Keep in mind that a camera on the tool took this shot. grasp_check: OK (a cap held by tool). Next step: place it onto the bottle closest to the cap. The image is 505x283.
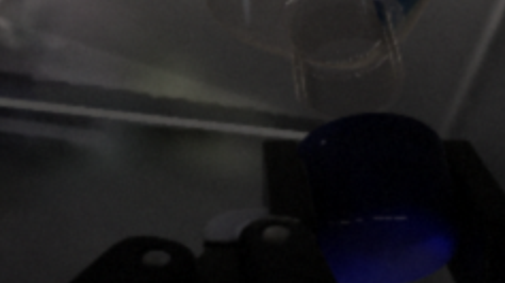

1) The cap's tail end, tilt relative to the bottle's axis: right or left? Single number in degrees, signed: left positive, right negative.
3
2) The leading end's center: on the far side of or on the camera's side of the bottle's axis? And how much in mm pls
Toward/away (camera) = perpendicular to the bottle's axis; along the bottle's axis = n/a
Far side, 2.0 mm
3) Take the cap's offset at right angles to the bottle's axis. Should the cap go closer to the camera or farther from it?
Closer
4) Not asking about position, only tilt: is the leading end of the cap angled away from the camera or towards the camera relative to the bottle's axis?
Towards
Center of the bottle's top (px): (349, 82)
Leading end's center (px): (367, 158)
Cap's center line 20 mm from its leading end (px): (379, 246)
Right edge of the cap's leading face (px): (443, 148)
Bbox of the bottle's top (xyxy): [293, 37, 404, 124]
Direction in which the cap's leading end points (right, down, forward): [-0.02, -0.72, 0.70]
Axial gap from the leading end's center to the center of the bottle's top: 22.6 mm
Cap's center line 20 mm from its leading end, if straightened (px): (382, 234)
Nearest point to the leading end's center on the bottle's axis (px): (362, 152)
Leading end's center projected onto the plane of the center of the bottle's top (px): (354, 88)
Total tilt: 11°
